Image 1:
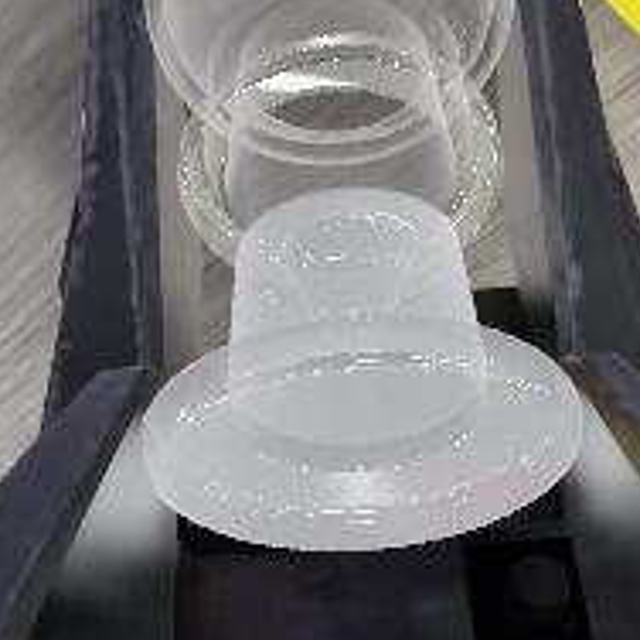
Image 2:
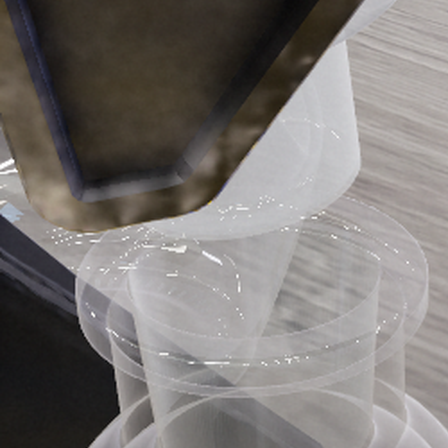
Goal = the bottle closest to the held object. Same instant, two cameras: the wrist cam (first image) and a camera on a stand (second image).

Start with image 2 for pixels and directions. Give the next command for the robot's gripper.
Tilt the held object's tail end 9° to the right, pivoting on its leading end. Then push it straight in.
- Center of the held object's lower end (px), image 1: [348, 256]
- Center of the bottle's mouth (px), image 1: [341, 186]
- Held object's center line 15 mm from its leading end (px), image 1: [358, 394]
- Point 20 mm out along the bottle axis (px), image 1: [352, 336]
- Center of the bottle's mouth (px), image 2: [253, 266]
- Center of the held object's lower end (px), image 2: [246, 176]
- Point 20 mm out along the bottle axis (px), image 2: [239, 75]
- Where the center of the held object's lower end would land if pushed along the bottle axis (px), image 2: [253, 267]
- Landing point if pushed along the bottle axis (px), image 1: [343, 186]
